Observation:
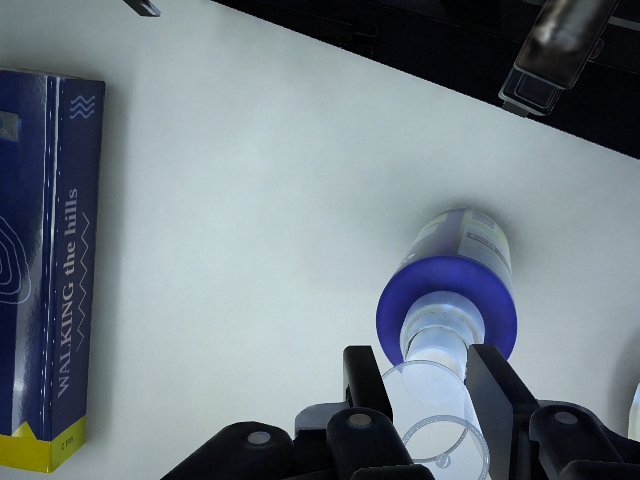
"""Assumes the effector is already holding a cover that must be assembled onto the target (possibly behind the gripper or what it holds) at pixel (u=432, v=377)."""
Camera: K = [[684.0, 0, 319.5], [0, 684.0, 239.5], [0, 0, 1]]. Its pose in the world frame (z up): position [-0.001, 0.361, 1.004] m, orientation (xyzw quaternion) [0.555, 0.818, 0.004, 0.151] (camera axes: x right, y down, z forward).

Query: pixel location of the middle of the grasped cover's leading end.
(419, 411)
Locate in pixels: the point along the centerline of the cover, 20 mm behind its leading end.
(433, 440)
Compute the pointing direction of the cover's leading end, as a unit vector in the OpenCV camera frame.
[-0.01, -0.07, 1.00]
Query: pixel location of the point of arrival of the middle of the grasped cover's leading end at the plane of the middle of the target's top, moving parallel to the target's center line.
(429, 370)
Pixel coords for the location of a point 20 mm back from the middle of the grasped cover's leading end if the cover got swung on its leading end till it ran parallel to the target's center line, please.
(409, 448)
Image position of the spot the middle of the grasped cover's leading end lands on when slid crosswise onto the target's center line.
(422, 420)
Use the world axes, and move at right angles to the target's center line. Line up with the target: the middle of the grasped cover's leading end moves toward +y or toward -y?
+y
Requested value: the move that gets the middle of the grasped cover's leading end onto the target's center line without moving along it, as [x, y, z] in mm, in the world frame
[1.8, 1.6, 0.0]
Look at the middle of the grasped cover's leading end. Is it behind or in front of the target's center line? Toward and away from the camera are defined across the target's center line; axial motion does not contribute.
in front
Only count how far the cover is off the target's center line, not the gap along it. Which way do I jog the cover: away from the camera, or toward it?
away
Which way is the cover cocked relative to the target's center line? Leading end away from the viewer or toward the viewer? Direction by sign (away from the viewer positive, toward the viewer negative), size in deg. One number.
9
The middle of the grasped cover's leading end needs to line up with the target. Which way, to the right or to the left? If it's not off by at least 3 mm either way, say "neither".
neither
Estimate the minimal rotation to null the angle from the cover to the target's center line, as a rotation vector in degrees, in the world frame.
[11, 11, 0]
